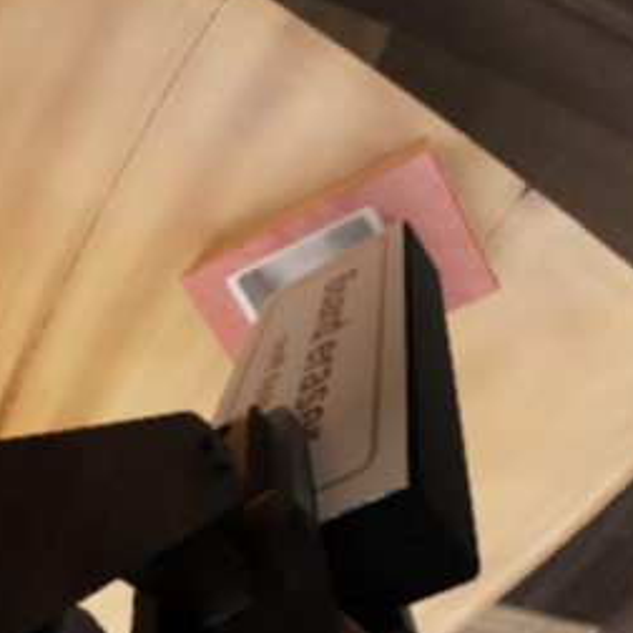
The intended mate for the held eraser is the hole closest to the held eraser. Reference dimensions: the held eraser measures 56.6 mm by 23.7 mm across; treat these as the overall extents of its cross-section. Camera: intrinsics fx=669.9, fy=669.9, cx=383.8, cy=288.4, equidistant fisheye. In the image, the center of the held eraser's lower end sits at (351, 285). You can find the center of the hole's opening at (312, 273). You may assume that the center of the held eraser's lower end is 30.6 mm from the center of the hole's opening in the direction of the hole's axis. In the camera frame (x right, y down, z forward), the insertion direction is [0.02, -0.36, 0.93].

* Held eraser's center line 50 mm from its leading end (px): (338, 355)
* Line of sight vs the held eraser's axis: 23 degrees
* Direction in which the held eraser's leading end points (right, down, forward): [0.02, -0.38, 0.92]
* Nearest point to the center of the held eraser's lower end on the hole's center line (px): (302, 304)
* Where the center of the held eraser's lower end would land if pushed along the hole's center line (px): (356, 256)
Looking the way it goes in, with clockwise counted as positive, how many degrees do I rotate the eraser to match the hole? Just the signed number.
+4
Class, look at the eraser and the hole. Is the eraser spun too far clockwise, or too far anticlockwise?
anticlockwise
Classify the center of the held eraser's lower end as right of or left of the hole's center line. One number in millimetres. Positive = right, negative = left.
14.4
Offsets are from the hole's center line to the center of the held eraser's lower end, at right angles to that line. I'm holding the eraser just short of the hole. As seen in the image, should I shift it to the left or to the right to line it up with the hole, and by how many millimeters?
To the left, 14.4 mm
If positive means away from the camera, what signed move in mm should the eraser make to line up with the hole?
+11.6 mm
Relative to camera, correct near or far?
Far
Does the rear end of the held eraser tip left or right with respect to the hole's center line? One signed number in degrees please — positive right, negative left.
0
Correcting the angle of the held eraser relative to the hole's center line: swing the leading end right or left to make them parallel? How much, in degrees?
0 degrees
